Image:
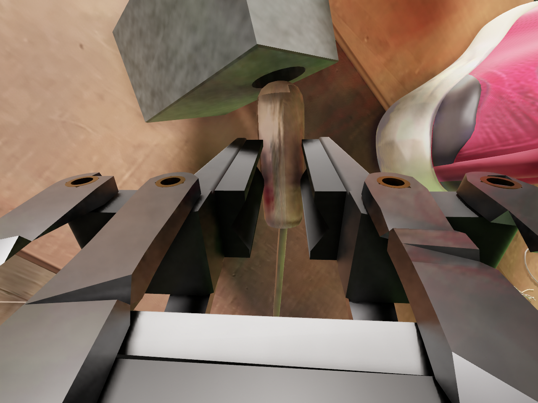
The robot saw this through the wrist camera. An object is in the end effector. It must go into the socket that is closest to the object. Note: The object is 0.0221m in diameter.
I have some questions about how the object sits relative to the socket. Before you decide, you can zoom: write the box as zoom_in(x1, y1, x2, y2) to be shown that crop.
zoom_in(150, 10, 400, 260)
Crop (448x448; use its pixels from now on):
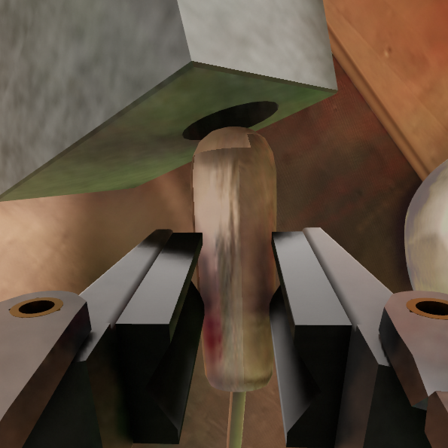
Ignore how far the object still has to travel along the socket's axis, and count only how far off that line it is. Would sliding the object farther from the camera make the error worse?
Yes
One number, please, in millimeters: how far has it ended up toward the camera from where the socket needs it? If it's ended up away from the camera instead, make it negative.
-3.2 mm
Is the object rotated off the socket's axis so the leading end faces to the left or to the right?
right
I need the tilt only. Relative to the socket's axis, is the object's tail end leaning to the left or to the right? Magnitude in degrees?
left, 12°
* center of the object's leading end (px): x=231, y=129
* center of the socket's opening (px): x=229, y=122
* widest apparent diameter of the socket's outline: 101 px
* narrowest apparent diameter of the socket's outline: 25 px
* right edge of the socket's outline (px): x=278, y=107
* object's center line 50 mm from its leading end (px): x=237, y=323
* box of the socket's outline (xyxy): [182, 101, 278, 140]
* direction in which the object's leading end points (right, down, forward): [-0.04, -0.97, -0.25]
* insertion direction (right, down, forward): [-0.25, -0.94, -0.23]
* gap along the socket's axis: 1.0 mm
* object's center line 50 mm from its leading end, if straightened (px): x=274, y=318
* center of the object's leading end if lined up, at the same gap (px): x=230, y=126
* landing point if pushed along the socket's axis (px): x=230, y=125
